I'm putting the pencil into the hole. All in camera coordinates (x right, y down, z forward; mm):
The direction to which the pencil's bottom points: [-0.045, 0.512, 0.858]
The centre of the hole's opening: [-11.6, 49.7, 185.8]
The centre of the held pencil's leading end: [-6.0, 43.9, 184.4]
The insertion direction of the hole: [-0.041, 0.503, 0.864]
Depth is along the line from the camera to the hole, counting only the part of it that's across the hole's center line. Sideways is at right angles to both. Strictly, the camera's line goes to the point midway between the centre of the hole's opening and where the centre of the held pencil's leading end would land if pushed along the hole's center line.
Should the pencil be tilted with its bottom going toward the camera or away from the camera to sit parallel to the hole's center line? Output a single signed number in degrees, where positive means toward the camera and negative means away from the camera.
-1
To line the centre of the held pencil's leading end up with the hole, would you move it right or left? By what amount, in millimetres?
Left, 5.5 mm
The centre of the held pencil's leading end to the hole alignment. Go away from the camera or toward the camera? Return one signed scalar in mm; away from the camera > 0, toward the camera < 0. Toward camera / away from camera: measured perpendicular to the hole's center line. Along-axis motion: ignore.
-4.2
